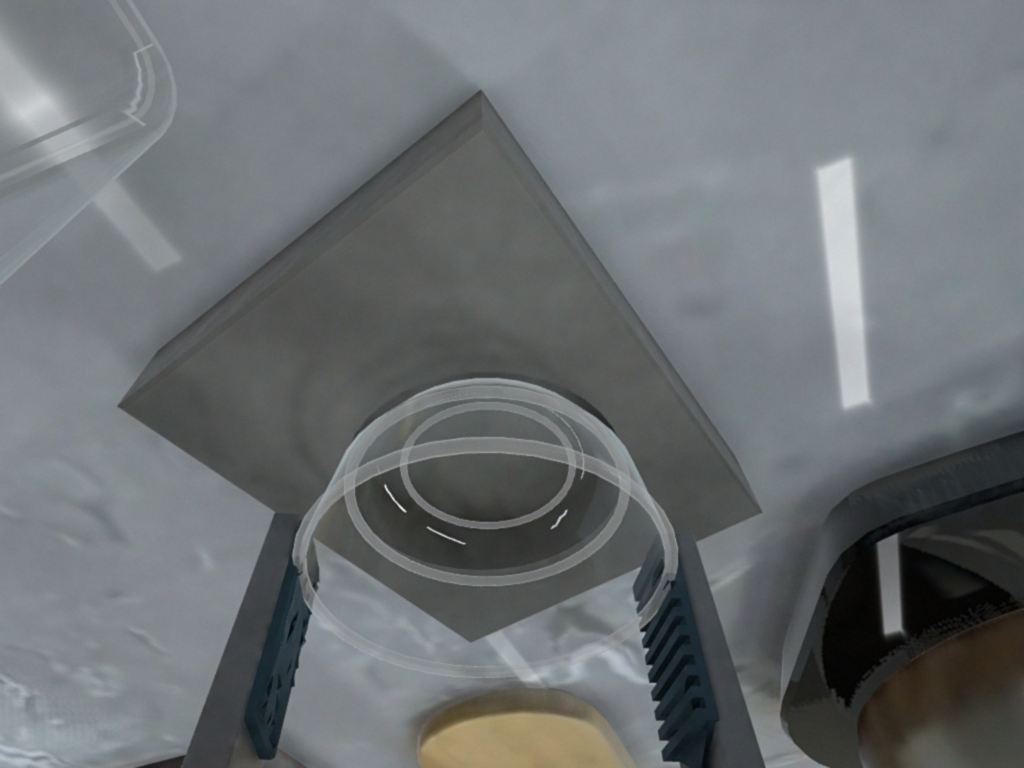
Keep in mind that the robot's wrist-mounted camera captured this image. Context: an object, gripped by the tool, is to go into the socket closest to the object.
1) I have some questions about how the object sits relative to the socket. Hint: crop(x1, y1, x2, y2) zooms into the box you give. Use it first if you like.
crop(210, 80, 750, 620)
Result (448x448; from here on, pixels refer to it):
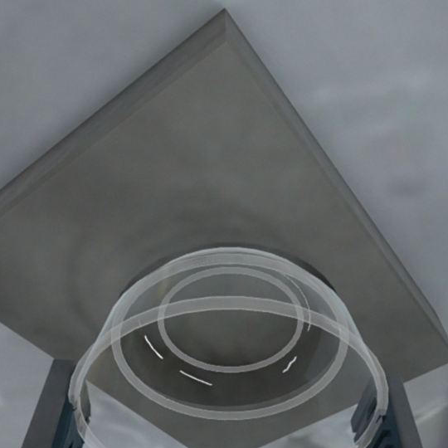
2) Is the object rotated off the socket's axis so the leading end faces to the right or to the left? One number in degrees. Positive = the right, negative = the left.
1
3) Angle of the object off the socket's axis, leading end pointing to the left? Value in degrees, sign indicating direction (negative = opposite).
-1
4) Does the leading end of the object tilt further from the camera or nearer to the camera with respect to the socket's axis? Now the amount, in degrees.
0°
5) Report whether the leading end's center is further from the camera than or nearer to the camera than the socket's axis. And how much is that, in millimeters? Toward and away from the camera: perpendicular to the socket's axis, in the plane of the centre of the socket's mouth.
Nearer, 9.4 mm
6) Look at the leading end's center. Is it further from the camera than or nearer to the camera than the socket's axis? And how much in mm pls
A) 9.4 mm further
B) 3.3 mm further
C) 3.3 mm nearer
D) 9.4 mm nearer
D
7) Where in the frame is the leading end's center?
(231, 320)
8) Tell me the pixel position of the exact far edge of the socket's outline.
(231, 406)
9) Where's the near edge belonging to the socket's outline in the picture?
(226, 241)
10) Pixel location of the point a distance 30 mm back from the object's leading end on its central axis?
(230, 399)
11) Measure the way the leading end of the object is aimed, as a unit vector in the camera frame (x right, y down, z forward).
[-0.02, -0.61, 0.79]
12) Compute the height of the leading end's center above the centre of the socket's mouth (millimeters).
2.3 mm
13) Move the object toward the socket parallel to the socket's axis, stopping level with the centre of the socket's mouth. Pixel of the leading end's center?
(230, 315)
